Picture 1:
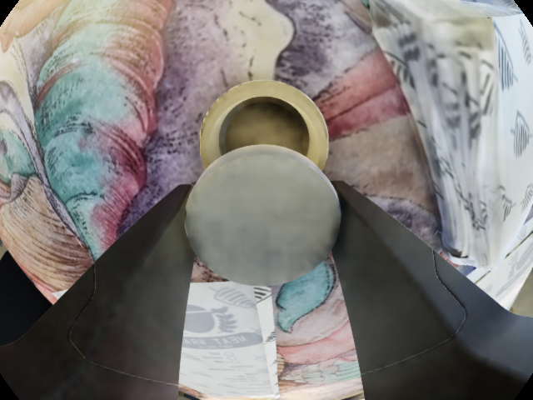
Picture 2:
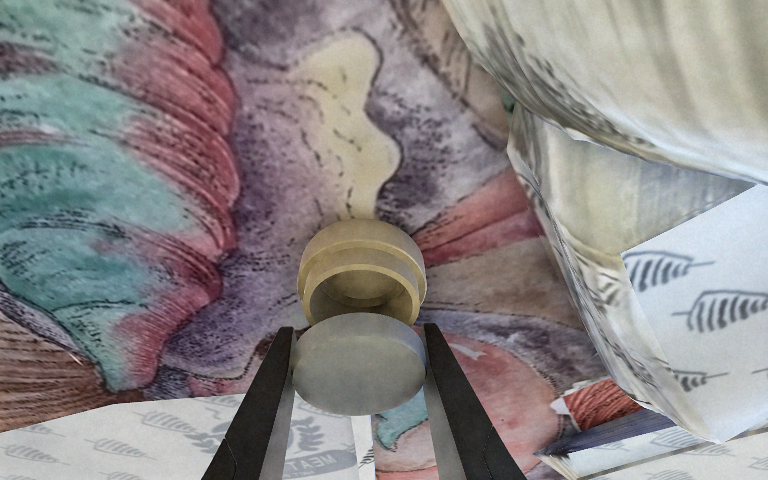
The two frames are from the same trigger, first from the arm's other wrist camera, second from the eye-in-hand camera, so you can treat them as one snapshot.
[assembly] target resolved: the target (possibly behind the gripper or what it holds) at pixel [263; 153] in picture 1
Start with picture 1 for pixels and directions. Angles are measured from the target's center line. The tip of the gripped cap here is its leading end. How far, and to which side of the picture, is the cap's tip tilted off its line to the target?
3° to the left
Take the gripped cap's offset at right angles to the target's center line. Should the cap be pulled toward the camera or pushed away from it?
pulled
